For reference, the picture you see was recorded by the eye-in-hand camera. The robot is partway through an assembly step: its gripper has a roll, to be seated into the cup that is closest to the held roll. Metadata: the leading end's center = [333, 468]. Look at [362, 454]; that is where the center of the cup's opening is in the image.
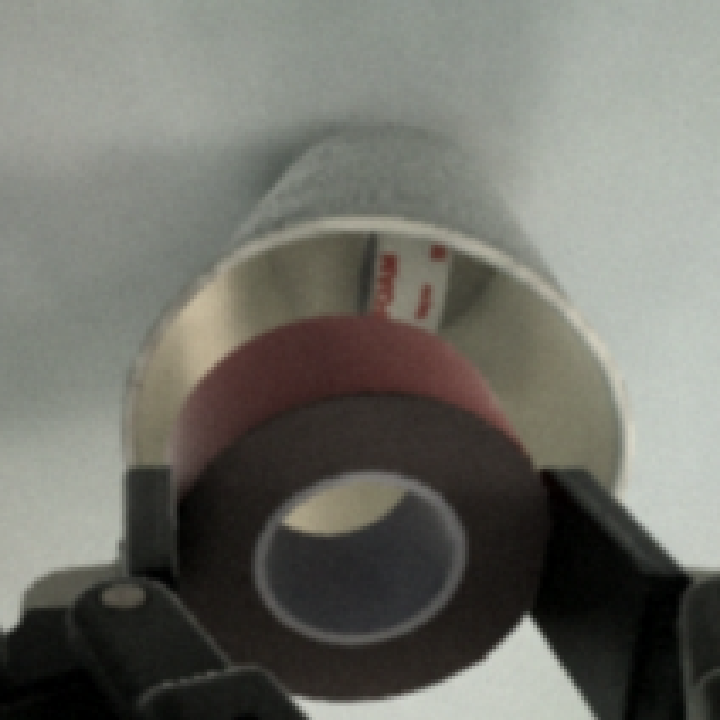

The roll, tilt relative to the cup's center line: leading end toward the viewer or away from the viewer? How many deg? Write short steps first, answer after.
Leading end at [333, 468]
20 mm back along its center line: [354, 540]
If it were straight, that would be at [324, 532]
The difference has a component of 5.8 px away from the viewer
At about 6.0 px/mm, that's 5.8 / 6.0 = 1.0 mm
Its back end leans asin(1.0 / 20) = 3° that way, so its leading end points toward the viewer
Answer: Toward, 3 degrees

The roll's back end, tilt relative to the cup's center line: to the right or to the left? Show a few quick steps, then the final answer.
Leading end at [333, 468]
20 mm back along its center line: [354, 540]
If it were straight, that would be at [324, 532]
The difference has a component of 30.1 px to the right
At about 7.17 px/mm, that's 30.1 / 7.17 = 4.2 mm
Its back end leans asin(4.2 / 20) = 12° that way, so its leading end points to the left
Answer: Right

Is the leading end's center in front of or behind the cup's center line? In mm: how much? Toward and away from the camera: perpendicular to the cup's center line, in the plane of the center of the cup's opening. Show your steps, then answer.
Leading end at [333, 468], cup at [362, 454]
Gap along the axis ≈ 26.0 mm
Pushed straight in, it lands at [342, 400]
Its miss has a component of 51.5 px toward the viewer
Scale that way ≈ 5.07 px/mm
Offset = 51.5 / 5.07 = 10.2 mm
Answer: In front, 10.2 mm

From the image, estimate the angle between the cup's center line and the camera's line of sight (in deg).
27 degrees

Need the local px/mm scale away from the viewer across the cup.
5.0
